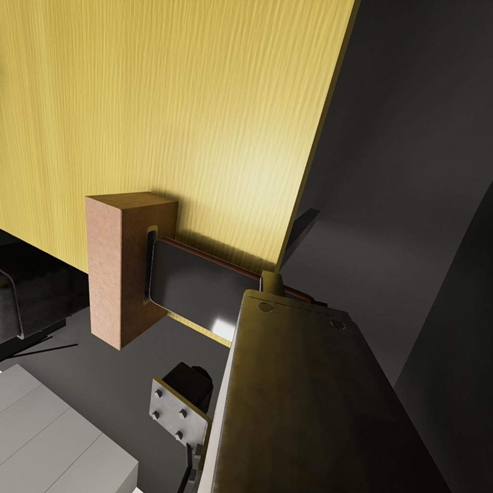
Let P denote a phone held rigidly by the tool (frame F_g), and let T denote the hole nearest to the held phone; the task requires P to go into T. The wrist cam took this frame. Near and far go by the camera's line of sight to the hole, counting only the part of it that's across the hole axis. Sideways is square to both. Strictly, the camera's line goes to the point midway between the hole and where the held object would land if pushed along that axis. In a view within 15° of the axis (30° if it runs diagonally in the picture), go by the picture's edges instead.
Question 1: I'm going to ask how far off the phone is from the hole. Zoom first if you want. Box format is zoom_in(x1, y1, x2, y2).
zoom_in(100, 190, 240, 330)
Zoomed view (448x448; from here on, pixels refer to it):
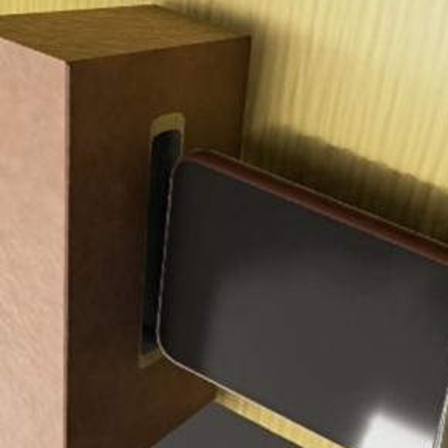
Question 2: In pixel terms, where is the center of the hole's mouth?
[160, 246]
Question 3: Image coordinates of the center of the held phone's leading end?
[170, 250]
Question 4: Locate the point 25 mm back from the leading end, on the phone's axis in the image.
[236, 281]
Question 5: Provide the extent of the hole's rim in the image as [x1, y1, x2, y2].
[141, 130, 180, 355]
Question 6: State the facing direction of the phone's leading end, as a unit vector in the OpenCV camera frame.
[-0.90, -0.34, 0.27]
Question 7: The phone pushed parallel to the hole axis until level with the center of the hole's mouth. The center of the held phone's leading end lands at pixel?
[165, 248]
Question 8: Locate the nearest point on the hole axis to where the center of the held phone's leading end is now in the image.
[165, 249]
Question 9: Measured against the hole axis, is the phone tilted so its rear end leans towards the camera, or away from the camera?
away
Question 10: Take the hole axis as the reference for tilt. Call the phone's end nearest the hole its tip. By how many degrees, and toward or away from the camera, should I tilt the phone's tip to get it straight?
2 degrees, away from the camera.
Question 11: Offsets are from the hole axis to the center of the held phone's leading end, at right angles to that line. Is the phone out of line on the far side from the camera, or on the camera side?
On the far side from the camera, 2.6 mm.
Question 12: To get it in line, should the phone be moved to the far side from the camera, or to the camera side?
To the camera side, 2.6 mm.
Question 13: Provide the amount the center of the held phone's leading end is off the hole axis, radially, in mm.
2.6
